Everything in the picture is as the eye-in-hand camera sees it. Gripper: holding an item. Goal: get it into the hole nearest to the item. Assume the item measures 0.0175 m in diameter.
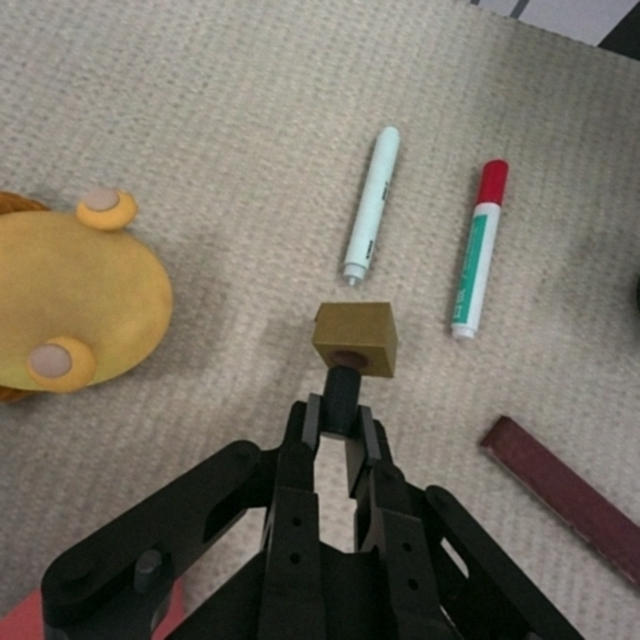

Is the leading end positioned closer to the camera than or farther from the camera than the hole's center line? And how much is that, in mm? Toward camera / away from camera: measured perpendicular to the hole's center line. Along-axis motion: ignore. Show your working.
Leading end at [344, 372], hole at [349, 359]
Gap along the axis ≈ 3.3 mm
Pushed straight in, it lands at [345, 366]
Its miss has a component of 7.3 px farther from the camera
Scale that way ≈ 0.81 px/mm
Offset = 7.3 / 0.81 = 9.0 mm
=> 9.0 mm farther
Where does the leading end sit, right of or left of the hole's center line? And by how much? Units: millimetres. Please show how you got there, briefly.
Leading end at [344, 372], hole at [349, 359]
Gap along the axis ≈ 3.3 mm
Pushed straight in, it lands at [345, 366]
Its miss has a component of 2.3 px left
Scale that way ≈ 2.02 px/mm
Offset = 2.3 / 2.02 = 1.1 mm
=> 1.1 mm left
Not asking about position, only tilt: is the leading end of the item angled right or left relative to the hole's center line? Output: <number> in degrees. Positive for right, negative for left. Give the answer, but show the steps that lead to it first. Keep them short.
Leading end at [344, 372]
30 mm back along its center line: [334, 432]
If it were straight, that would be at [333, 432]
The difference has a component of 0.8 px right
At about 2.2 px/mm, that's 0.8 / 2.2 = 0.4 mm
Its rear end leans asin(0.4 / 30) = 1° that way, so its leading end points left
=> -1
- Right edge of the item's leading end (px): [362, 375]
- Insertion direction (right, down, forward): [0.21, -0.84, 0.50]
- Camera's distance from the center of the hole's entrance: 15.7 cm
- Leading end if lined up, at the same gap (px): [348, 365]
